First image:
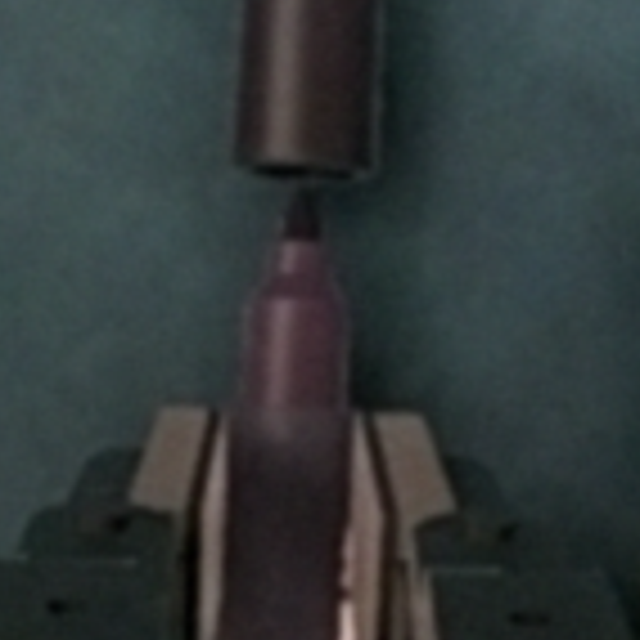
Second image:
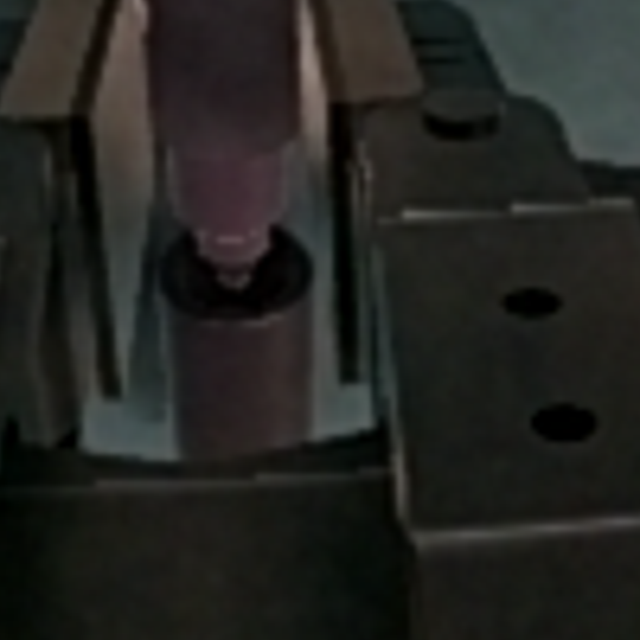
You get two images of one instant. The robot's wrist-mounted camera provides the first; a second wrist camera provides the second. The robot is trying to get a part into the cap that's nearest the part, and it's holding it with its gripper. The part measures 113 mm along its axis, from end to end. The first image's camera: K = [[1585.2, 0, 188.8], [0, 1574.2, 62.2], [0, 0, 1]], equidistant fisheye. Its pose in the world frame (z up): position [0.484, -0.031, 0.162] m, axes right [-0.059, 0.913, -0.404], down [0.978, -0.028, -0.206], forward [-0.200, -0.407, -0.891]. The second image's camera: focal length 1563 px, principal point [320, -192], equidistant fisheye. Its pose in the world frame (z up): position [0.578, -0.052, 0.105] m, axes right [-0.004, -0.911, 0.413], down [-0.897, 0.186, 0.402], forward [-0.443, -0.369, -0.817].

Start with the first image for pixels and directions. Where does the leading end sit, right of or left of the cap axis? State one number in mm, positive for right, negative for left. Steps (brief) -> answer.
Leading end at [302, 190], cap at [303, 172]
Gap along the axis ≈ 2.8 mm
Pushed straight in, it lands at [303, 166]
Its miss has a component of 0.2 px right
Scale that way ≈ 8.5 px/mm
Offset = 0.2 / 8.5 = 0.0 mm
Final answer: 0.0
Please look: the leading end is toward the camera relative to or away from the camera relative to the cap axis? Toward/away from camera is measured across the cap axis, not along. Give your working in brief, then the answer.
The first image: leading end at [302, 190], cap at [303, 172]
The second image: leading end at [235, 284], cap at [235, 268]
Let g be the gap along the axis, d the offset away from the first image's camera, and s the offset to the right in the first image
s ≈ 0.0 mm
In the first image it looks 2.0 mm out along the axis: 0.99 g + 0.13 d = 2.0
In the second image it looks -1.7 mm out along the axis: 0.73 g + 0.68 d = -1.7
Solving: g = 2.7 mm, d = -5.4 mm
Final answer: Toward
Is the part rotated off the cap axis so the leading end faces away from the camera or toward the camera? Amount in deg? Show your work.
If it were straight, the part would be seen about 83° from end-on
It's seen about 79° from end-on
Its rear end leans 83 - 79 = 4° toward the camera, so its leading end points away from the camera
Final answer: Away, 4°
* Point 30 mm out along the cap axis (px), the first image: [290, 423]
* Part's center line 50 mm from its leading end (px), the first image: [280, 622]
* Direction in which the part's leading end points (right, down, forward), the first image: [0.06, -0.96, 0.27]
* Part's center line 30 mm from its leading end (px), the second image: [223, 70]
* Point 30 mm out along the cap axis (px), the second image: [224, 47]
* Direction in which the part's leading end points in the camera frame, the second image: [0.00, 0.86, 0.51]
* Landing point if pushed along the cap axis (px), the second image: [236, 302]
